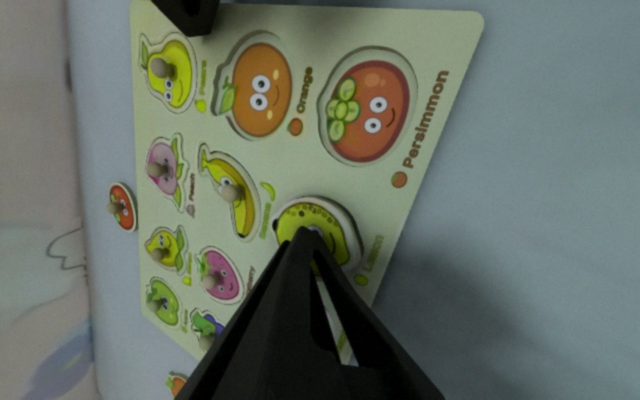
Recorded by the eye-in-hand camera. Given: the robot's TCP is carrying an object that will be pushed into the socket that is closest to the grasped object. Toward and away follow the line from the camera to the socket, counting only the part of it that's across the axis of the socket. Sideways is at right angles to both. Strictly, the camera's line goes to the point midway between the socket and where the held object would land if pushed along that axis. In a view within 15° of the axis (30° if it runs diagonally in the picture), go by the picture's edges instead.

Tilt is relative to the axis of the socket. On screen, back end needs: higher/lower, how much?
Lower, 4°
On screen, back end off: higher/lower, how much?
Higher, 4°
